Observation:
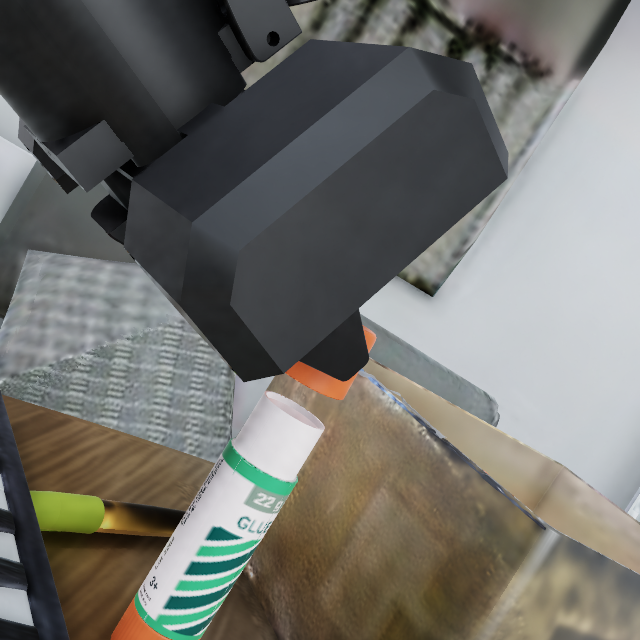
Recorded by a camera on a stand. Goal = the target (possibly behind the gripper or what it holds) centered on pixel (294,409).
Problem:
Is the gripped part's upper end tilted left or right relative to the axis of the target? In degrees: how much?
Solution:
2° left
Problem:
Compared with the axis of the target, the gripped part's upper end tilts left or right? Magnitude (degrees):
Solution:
2° left
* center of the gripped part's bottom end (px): [308, 379]
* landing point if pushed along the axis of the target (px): [290, 407]
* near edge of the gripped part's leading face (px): [304, 385]
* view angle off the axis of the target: 79°
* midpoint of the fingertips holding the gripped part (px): [329, 354]
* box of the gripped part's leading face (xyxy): [272, 359, 343, 400]
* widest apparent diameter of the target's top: 71 px
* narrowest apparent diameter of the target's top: 14 px
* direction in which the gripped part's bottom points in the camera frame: [-0.48, 0.87, 0.08]
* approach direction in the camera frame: [-0.52, 0.85, 0.08]
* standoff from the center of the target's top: 0.0107 m
